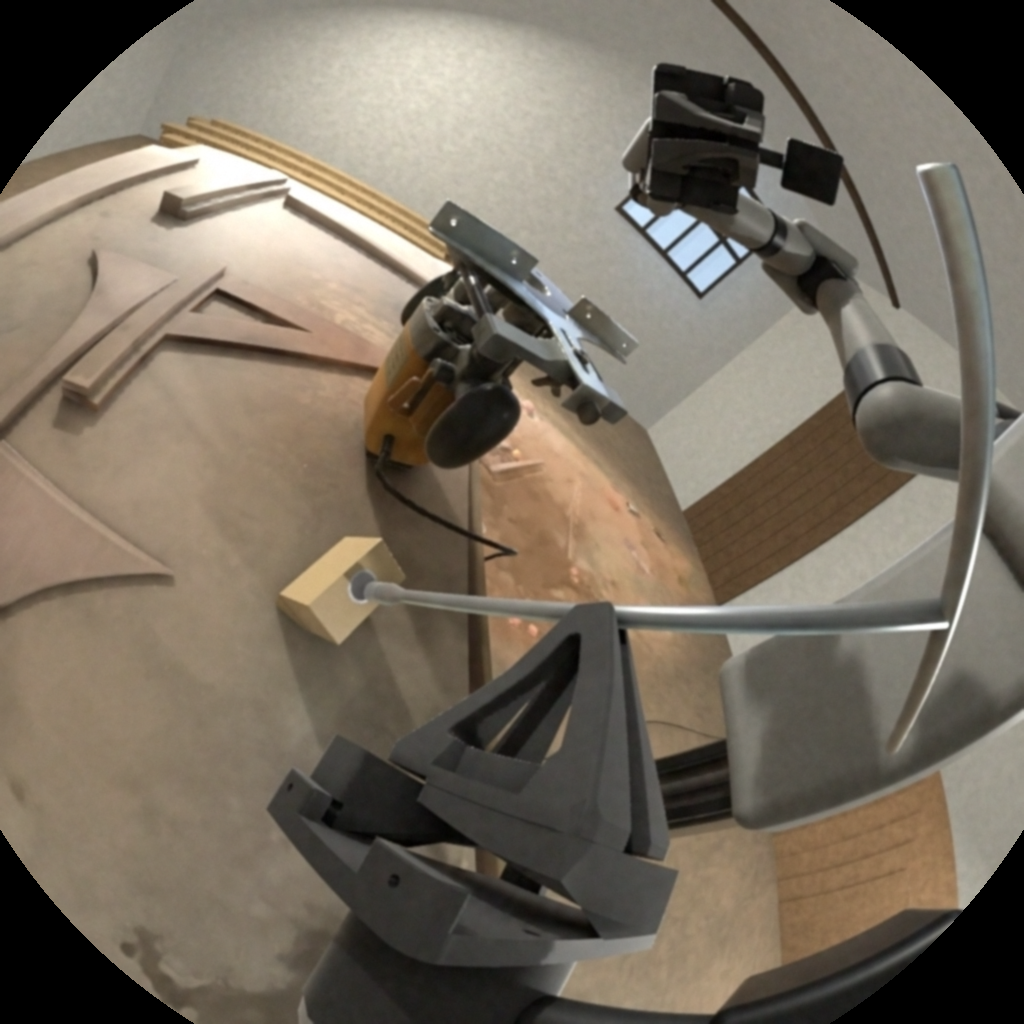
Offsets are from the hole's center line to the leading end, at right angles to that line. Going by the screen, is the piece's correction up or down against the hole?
The correction is up on the screen.
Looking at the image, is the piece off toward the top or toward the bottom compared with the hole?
It's off toward the bottom of the image.
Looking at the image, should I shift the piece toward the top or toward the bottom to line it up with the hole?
Shift it toward the top of the image.
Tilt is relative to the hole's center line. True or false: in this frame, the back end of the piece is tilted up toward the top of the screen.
True
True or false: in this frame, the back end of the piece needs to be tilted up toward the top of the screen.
False
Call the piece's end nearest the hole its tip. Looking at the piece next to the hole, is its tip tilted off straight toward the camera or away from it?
Its tip is tilted off away from the camera.
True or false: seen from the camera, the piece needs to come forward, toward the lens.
True
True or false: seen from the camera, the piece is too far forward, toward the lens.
False
